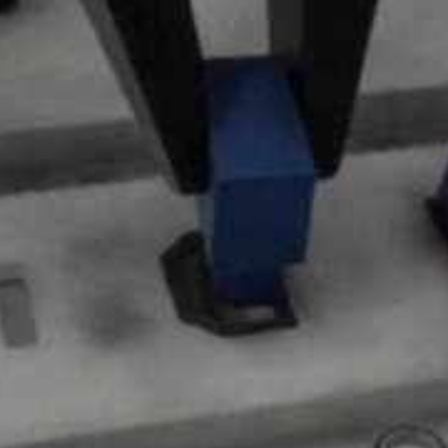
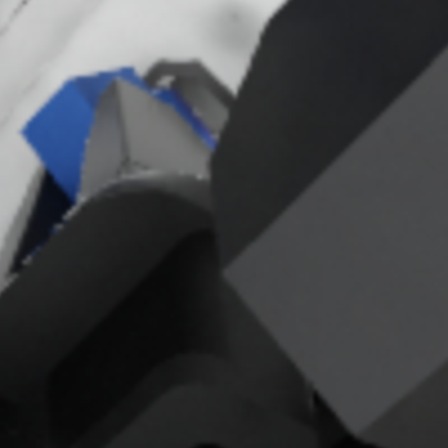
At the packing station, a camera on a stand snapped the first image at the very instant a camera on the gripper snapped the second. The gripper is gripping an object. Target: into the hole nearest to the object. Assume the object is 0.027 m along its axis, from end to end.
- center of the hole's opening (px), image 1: (224, 280)
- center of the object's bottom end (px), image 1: (238, 260)
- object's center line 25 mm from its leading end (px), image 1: (250, 124)
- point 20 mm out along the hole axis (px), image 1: (225, 156)
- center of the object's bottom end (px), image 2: (184, 135)
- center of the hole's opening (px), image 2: (201, 123)
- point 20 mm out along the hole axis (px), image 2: (151, 162)
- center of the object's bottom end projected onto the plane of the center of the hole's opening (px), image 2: (192, 128)
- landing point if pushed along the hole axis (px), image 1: (238, 280)

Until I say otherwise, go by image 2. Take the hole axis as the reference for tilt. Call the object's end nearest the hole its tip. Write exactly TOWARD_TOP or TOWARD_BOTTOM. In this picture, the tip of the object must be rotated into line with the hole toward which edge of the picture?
TOWARD_TOP

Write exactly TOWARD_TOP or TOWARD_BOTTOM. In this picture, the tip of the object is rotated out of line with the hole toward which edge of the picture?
TOWARD_BOTTOM

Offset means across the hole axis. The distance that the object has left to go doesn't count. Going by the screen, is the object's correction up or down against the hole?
The correction is up on the screen.

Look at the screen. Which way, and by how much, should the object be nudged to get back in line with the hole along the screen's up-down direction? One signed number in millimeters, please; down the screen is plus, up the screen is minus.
-1.0 mm

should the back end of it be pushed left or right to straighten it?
right
